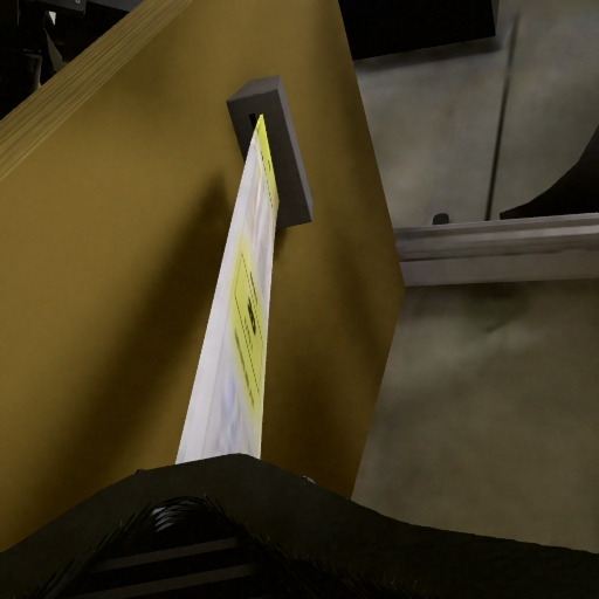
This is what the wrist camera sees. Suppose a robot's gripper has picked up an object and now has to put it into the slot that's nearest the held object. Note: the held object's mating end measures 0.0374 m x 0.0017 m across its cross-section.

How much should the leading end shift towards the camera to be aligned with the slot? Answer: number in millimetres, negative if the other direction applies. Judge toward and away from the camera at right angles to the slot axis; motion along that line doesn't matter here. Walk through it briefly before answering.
Leading end at x=269, y=159, slot at x=263, y=155
Gap along the axis ≈ 21.1 mm
Pushed straight in, it lands at x=272, y=142
Its miss has a component of 14.5 px towards the camera
Scale that way ≈ 2.14 px/mm
Offset = 14.5 / 2.14 = 6.8 mm
Final answer: -6.8
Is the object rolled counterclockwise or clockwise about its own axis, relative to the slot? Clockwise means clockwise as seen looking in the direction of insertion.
Clockwise
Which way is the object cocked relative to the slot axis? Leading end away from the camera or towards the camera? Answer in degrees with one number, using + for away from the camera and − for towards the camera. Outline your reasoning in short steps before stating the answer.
If it were straight, the object would be seen about 21° from end-on
It's seen about 14° from end-on
Its tail end leans 21 - 14 = 7° towards the camera, so its leading end points away from the camera
Final answer: 7
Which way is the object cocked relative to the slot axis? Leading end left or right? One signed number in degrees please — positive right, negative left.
-1
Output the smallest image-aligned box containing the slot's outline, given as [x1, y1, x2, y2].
[248, 113, 277, 194]
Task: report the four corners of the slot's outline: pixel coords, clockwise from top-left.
x=248, y=114, x=254, y=113, x=277, y=193, x=271, y=194
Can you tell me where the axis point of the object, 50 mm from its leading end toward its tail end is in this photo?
x=265, y=194
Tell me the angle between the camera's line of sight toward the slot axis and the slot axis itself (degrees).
21 deg
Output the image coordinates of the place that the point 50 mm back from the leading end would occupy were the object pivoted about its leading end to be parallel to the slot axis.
x=261, y=209
